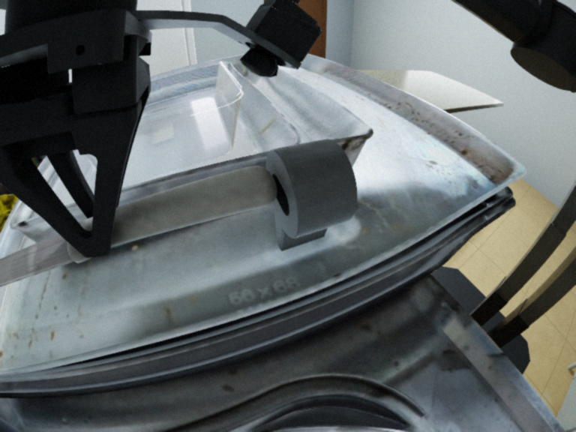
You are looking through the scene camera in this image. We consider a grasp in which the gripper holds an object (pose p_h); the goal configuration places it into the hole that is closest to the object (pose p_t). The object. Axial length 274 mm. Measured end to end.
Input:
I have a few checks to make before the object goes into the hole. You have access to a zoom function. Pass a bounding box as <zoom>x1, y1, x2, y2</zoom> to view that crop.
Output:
<zoom>140, 100, 350, 310</zoom>
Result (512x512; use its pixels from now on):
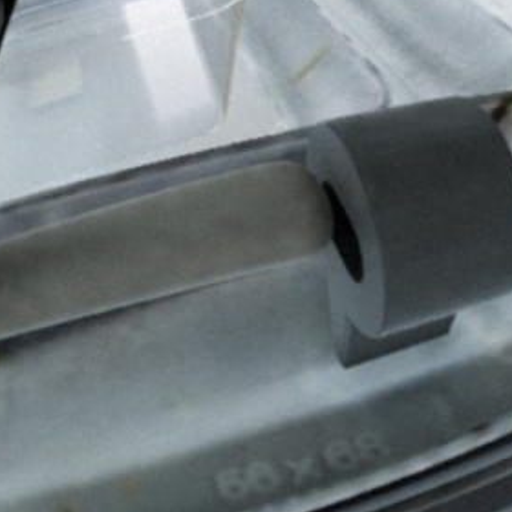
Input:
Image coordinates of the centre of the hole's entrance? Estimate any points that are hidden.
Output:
[340, 231]
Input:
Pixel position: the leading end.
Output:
[324, 201]
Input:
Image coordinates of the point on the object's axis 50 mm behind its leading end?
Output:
[104, 262]
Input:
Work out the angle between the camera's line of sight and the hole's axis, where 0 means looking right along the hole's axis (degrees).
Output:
75 degrees
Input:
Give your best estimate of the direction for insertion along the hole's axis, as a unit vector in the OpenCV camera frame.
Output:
[0.93, -0.26, 0.27]
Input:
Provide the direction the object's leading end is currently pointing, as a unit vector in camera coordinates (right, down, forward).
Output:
[0.92, -0.28, 0.26]
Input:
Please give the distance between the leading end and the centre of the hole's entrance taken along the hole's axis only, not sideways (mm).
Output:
2.0 mm
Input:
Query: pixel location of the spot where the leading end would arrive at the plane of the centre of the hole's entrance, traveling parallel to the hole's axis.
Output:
[332, 199]
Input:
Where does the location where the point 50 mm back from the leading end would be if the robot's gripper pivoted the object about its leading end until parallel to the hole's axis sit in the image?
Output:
[103, 259]
